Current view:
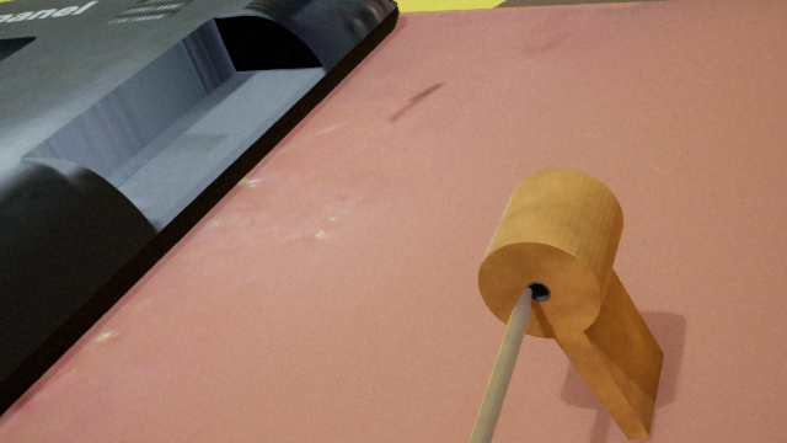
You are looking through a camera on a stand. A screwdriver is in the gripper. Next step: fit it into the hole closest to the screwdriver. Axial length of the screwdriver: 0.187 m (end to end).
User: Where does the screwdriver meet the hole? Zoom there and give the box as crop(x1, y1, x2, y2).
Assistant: crop(440, 270, 570, 400)
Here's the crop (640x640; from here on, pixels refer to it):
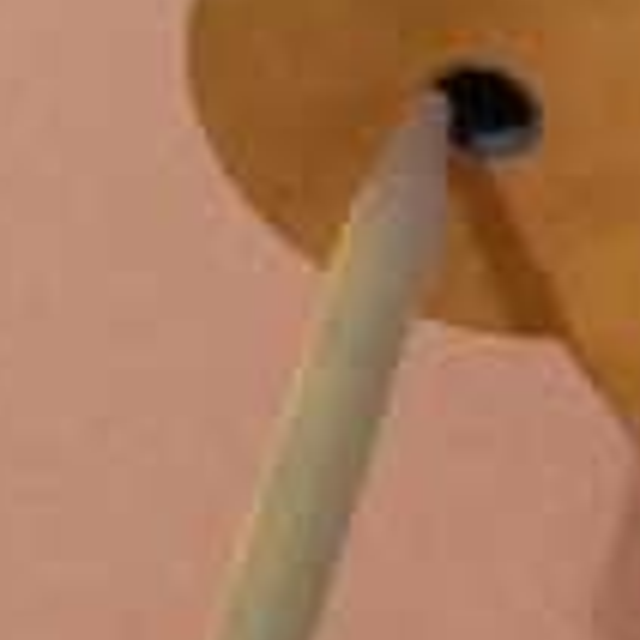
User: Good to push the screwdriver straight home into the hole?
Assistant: No. Swing the screwdriver's tail end 3° toward the viewer, pivoting on its leading end. Move the screwdriver 2 mm to the right. Then guide it straight in.
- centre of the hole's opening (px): (482, 110)
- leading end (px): (434, 101)
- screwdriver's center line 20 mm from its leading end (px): (335, 411)
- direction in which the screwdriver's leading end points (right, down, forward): [0.32, -0.62, 0.71]
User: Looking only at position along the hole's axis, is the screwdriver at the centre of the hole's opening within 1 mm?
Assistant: yes
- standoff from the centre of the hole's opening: 0 mm
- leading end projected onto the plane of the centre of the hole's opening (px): (435, 99)
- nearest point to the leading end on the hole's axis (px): (481, 112)
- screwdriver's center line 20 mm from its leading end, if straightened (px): (327, 393)
